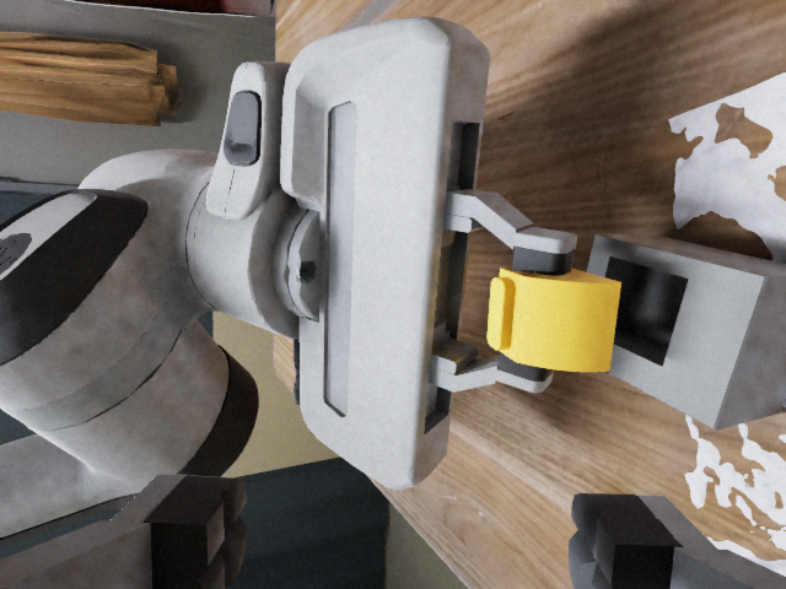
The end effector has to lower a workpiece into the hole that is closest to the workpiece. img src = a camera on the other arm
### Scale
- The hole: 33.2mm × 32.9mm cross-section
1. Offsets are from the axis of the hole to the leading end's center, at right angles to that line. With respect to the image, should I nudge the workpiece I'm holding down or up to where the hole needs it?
up

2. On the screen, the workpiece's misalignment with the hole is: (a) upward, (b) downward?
(b) downward

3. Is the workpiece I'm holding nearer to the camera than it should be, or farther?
It's farther than it should be.

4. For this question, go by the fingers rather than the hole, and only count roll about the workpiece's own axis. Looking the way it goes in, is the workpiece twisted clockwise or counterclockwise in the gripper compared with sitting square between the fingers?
It's twisted counterclockwise in the gripper.

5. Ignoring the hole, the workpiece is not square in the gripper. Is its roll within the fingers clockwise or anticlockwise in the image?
Anticlockwise

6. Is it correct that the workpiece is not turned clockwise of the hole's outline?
Yes

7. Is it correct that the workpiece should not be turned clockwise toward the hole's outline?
No

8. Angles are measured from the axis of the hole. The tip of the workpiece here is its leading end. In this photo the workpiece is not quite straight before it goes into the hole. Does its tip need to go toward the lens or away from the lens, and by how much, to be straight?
Away from the lens, 12°

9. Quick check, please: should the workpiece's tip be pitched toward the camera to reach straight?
No

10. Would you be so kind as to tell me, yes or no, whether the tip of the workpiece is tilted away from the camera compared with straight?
No
